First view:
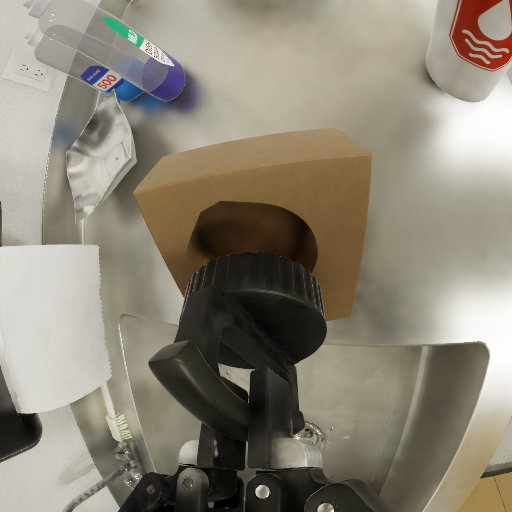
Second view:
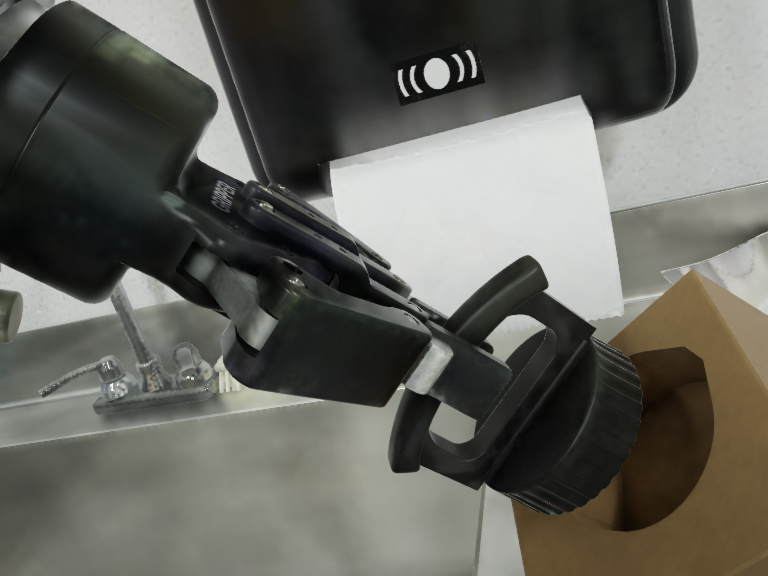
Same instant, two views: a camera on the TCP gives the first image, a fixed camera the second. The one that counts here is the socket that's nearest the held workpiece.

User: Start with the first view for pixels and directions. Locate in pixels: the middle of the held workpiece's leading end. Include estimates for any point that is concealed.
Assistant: [253, 303]
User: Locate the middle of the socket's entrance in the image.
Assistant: [253, 261]
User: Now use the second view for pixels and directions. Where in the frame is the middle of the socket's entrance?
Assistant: [632, 437]
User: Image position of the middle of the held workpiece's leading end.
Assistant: [572, 427]
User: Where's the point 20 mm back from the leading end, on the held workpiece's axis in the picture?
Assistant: [532, 405]
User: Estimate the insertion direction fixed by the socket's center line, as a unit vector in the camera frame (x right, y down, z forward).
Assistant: [0.84, 0.42, 0.34]
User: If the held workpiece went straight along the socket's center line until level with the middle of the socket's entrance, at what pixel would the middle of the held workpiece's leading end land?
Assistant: [613, 446]
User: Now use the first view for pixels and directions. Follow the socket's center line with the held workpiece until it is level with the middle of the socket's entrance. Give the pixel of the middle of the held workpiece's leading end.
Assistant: [252, 273]
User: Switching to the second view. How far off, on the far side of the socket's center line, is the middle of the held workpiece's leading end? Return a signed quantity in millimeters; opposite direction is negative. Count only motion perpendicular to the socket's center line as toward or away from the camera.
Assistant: 7.0
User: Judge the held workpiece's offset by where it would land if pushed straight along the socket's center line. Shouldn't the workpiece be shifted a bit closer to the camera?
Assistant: Yes
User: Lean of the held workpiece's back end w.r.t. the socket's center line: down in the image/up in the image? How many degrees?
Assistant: 3 degrees up
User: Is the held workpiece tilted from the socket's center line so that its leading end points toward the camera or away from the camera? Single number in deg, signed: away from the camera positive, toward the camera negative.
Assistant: -3
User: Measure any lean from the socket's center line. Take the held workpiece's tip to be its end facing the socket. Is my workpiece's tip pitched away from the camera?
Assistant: No.
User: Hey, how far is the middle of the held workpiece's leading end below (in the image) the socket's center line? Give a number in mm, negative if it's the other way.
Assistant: 6.4
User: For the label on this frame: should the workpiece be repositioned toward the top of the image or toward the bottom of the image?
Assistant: Top
